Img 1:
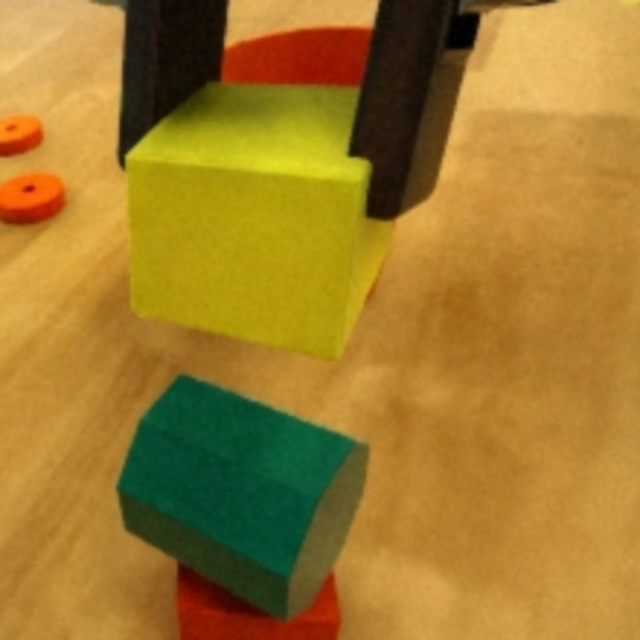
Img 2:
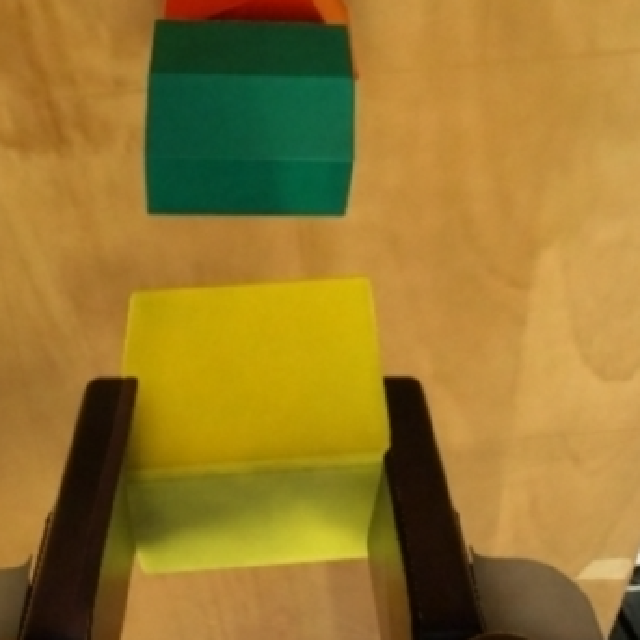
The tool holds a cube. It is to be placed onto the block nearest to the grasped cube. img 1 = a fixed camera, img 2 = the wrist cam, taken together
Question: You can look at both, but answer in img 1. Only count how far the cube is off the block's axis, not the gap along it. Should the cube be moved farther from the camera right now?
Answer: No
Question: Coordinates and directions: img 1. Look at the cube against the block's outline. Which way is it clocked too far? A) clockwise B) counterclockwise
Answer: B
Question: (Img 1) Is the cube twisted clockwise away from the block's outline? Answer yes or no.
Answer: No
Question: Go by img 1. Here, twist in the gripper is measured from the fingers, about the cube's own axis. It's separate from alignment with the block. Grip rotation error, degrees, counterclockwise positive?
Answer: +6°
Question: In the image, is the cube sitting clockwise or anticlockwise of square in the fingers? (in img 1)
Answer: anticlockwise
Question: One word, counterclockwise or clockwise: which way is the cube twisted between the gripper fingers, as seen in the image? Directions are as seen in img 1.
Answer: counterclockwise
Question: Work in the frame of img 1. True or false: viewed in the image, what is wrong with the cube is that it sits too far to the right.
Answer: True
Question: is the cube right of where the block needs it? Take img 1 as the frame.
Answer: yes
